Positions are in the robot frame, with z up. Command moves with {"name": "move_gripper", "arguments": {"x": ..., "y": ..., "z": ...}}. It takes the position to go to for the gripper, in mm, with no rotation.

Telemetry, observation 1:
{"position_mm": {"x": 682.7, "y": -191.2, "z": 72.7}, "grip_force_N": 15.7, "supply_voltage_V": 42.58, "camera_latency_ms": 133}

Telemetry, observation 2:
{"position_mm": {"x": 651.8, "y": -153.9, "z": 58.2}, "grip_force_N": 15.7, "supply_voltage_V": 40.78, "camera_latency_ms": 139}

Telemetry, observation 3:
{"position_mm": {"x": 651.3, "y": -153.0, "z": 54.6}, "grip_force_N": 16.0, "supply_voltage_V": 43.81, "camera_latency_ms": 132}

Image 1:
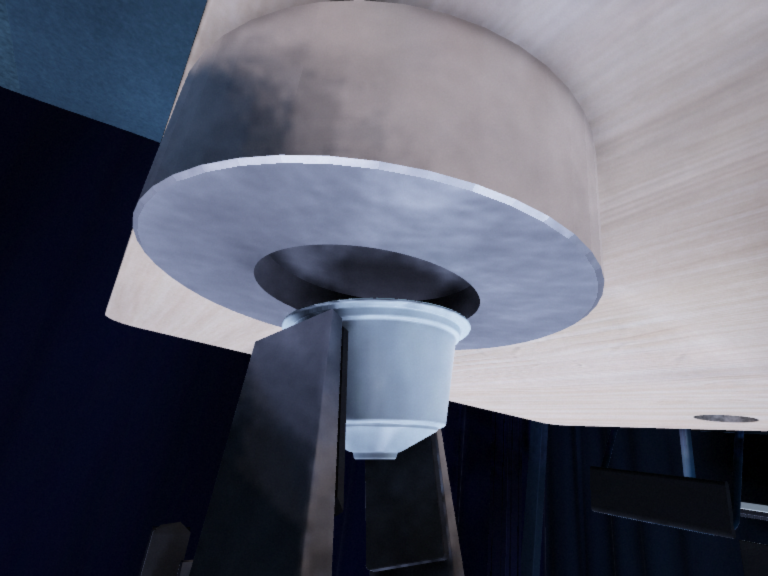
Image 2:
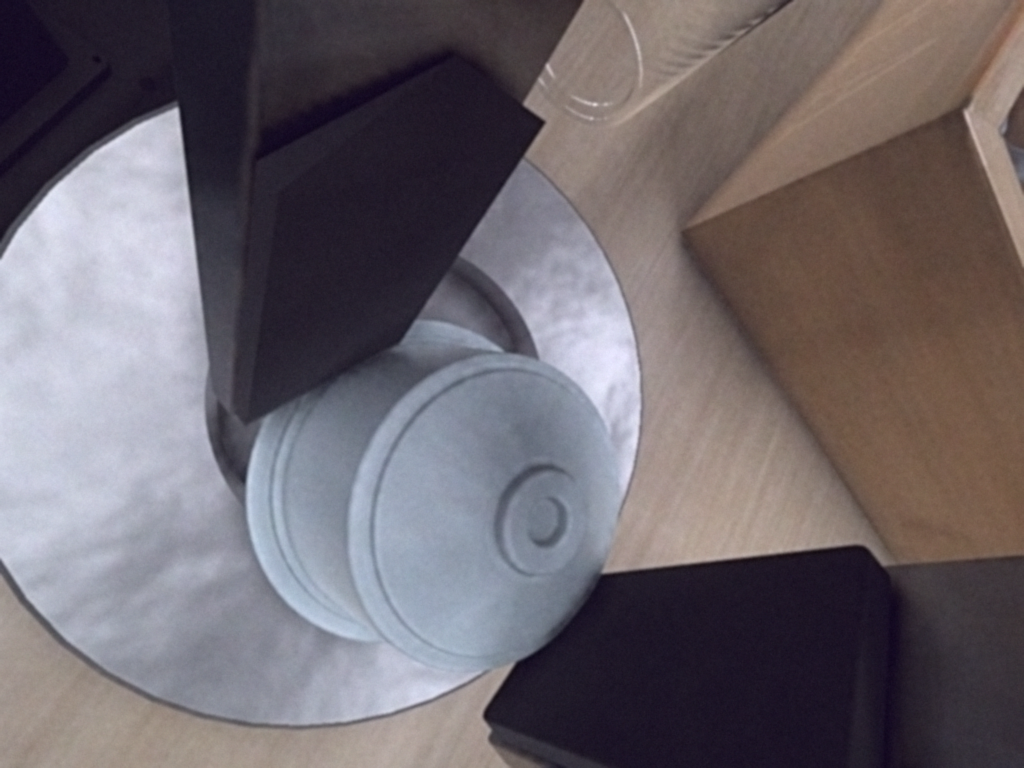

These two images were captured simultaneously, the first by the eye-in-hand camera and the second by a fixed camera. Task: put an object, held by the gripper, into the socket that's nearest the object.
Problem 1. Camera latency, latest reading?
132 ms

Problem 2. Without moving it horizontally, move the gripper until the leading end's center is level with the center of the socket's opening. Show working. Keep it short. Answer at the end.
Now at {"x": 651.3, "y": -153.0, "z": 54.6}
Move by {"x": 0.0, "y": 0.0, "z": -4.1}
x: 651.3 + 0.0 = 651.3
y: -153.0 + 0.0 = -153.0
z: 54.6 - 4.1 = 50.5
Answer: {"name": "move_gripper", "arguments": {"x": 651.3, "y": -153.0, "z": 50.5}}

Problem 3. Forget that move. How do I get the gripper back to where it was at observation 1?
{"name": "move_gripper", "arguments": {"x": 682.7, "y": -191.2, "z": 72.7}}
